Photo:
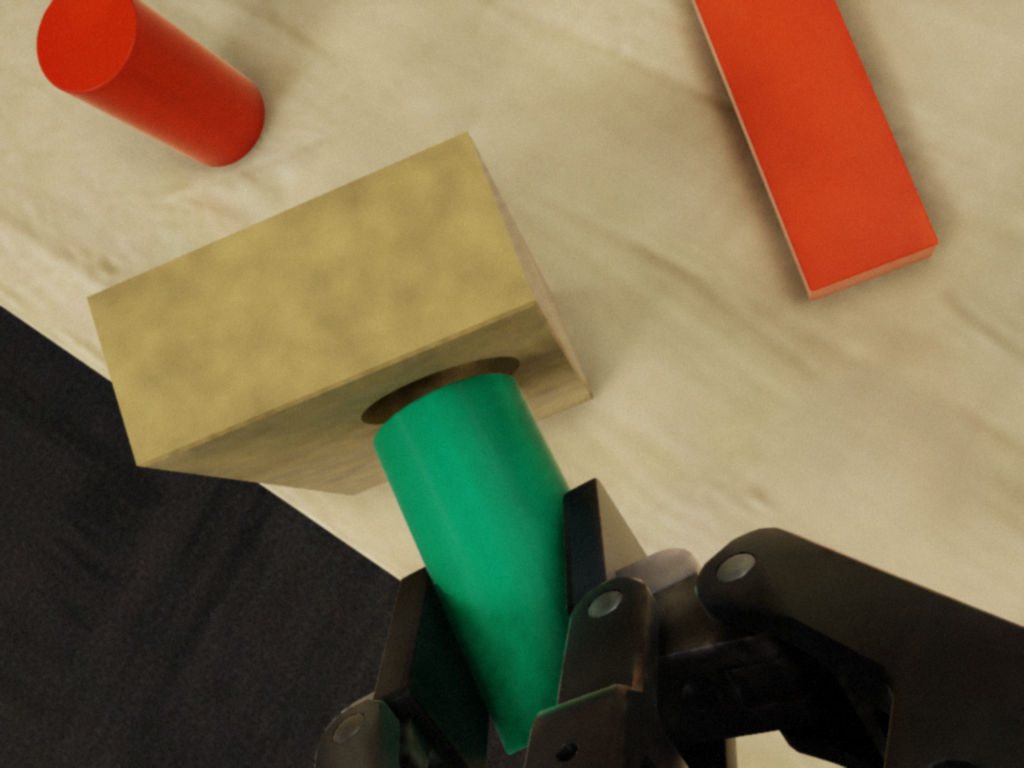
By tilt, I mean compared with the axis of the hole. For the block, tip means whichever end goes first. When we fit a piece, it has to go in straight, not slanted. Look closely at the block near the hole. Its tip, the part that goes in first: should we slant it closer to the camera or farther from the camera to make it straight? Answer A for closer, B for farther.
A
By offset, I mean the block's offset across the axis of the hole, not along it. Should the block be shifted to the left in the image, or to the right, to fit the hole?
It should be shifted to the right.
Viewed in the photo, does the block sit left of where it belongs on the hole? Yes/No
Yes
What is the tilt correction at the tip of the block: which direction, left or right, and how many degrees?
Right, 4.5°
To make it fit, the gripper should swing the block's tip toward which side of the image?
Right
